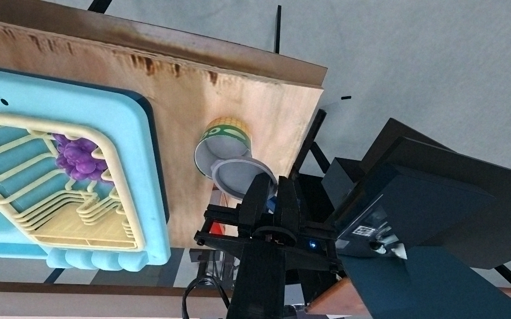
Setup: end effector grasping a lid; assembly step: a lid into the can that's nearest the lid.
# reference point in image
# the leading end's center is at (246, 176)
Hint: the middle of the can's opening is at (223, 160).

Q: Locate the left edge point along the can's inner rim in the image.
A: (195, 157)
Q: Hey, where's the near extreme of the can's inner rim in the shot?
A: (225, 135)
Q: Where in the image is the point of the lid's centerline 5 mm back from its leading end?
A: (245, 180)
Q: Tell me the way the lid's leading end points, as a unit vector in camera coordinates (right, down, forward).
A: [0.19, -0.70, 0.69]
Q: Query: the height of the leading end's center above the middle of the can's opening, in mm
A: 29.1 mm
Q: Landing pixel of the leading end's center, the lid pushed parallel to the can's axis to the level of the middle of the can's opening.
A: (246, 159)
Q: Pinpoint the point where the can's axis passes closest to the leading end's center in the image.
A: (220, 177)
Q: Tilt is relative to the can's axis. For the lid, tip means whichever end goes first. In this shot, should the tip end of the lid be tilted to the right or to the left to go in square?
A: It should be tilted to the left.
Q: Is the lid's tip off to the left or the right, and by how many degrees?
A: The right, 11°
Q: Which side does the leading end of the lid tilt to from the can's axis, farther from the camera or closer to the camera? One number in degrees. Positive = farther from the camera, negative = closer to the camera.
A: -12
